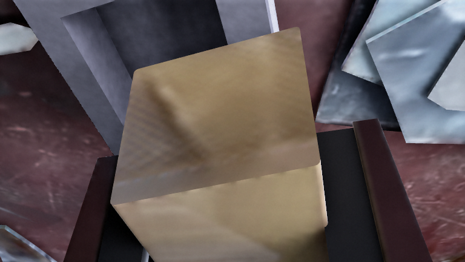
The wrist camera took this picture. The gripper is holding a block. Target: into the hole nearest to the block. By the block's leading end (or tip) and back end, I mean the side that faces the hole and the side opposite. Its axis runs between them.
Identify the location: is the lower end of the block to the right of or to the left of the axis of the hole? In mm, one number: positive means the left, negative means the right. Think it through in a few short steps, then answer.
Leading end at (241,139), hole at (171,88)
Gap along the axis ≈ 15.8 mm
Pushed straight in, it lands at (239,86)
Its miss has a component of 68.6 px to the right
Scale that way ≈ 4.31 px/mm
Offset = 68.6 / 4.31 = 15.9 mm
Answer: -15.9

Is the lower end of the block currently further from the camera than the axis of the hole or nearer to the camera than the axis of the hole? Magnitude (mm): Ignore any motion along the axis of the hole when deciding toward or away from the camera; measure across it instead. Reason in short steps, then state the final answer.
Leading end at (241,139), hole at (171,88)
Gap along the axis ≈ 15.8 mm
Pushed straight in, it lands at (239,86)
Its miss has a component of 5.3 px nearer to the camera
Scale that way ≈ 3.09 px/mm
Offset = 5.3 / 3.09 = 1.7 mm
Answer: nearer, 1.7 mm

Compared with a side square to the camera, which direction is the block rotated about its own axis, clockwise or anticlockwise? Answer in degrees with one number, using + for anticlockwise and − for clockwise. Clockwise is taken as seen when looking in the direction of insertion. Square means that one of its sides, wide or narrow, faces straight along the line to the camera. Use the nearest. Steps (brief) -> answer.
Across its leading end, its midline runs from (172,148) to (312,129)
Square to the camera, that would run from (170,141) to (312,137)
So it's rolled about 10° anticlockwise
Answer: 10

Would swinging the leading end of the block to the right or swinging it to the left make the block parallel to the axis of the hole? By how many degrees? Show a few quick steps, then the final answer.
Leading end at (241,139)
20 mm back along its center line: (243,223)
If it were straight, that would be at (243,223)
The difference has a component of 0.1 px to the left
At about 5.42 px/mm, that's 0.1 / 5.42 = 0.0 mm
Its back end leans asin(0.0 / 20) = 0° that way
Answer: 0°

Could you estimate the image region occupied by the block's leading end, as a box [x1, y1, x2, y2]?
[140, 25, 319, 212]

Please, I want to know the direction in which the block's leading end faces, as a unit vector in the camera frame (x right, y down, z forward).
[-0.01, -0.76, 0.65]

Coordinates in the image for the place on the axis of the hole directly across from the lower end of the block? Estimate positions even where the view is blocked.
(165,141)

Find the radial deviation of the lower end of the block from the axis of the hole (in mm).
16.0 mm
